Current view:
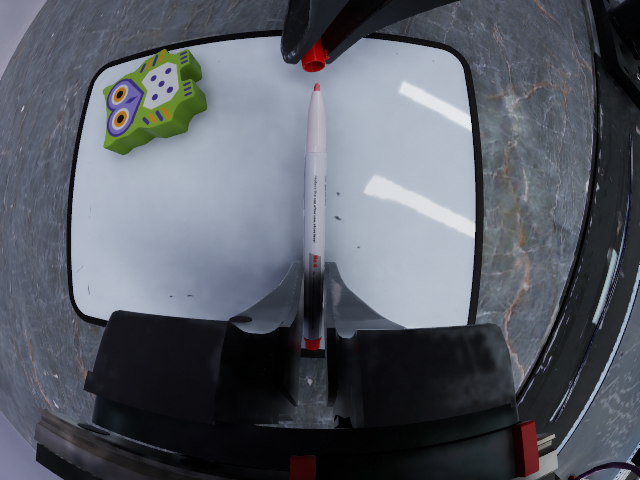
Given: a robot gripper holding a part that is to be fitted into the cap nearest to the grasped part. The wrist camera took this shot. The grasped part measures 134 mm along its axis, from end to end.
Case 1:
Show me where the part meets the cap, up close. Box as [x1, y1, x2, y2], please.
[270, 30, 380, 140]
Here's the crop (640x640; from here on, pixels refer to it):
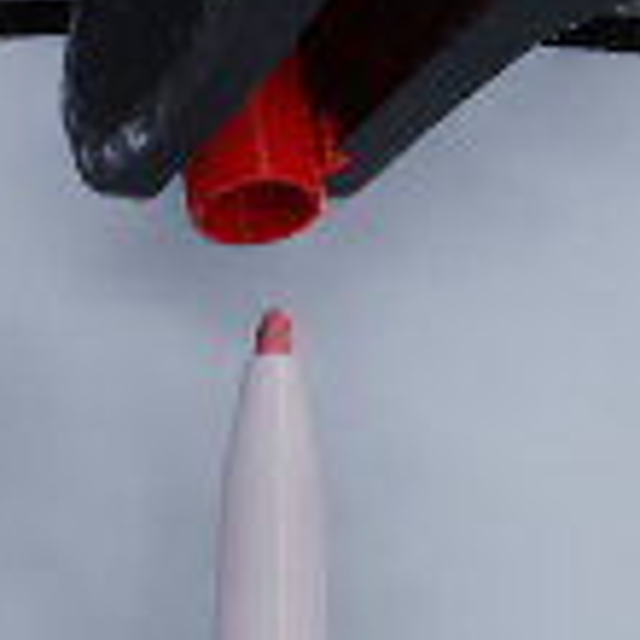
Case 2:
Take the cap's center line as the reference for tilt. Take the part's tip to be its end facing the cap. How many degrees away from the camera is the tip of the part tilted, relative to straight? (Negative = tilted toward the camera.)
-12°
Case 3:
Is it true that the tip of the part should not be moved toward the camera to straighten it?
Yes
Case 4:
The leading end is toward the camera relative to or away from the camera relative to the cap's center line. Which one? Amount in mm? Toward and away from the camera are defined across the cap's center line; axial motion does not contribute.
2.8 mm away
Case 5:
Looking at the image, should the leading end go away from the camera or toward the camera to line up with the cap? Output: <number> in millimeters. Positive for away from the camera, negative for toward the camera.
-2.8
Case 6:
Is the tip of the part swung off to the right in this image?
Yes.
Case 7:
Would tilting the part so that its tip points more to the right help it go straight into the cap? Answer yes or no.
no
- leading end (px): (275, 309)
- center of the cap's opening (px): (257, 212)
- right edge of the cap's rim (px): (313, 203)
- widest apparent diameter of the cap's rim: 114 px
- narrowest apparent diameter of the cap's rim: 58 px
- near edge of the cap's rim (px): (251, 183)
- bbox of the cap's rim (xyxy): [200, 181, 313, 241]
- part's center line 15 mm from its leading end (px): (270, 491)
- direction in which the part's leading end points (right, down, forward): [0.02, -0.97, -0.26]
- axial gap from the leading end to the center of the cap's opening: 7.8 mm
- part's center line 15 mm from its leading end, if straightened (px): (305, 477)
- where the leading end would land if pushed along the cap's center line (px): (260, 230)
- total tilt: 16°
